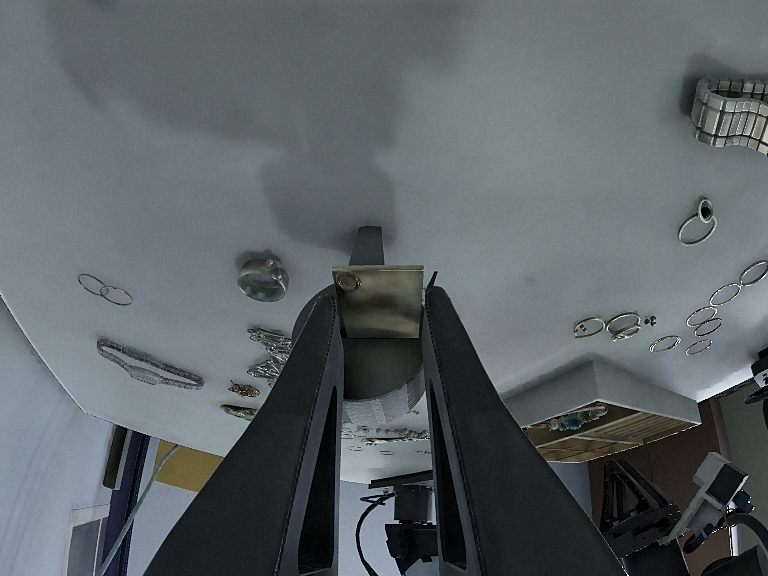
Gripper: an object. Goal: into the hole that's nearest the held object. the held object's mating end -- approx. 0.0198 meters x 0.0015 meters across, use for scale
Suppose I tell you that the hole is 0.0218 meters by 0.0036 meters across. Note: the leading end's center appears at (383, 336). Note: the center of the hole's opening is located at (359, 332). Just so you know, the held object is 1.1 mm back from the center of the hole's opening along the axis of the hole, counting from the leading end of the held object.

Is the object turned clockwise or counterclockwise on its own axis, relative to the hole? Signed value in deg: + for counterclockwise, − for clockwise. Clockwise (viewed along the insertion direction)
1
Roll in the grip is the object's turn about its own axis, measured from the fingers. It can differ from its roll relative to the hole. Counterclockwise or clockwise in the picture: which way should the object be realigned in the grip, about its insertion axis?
counterclockwise
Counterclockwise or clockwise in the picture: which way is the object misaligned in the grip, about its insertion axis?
clockwise
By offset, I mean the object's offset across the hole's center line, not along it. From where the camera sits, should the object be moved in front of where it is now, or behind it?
behind
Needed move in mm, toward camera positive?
-3 mm
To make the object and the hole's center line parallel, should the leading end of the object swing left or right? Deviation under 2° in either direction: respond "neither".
neither
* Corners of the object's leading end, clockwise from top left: (348, 334), (418, 333), (418, 338), (348, 339)
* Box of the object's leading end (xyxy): [348, 333, 418, 339]
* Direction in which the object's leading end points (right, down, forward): [0.09, 0.57, 0.81]
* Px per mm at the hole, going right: 3.7
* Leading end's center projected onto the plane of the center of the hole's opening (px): (383, 338)
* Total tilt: 1°
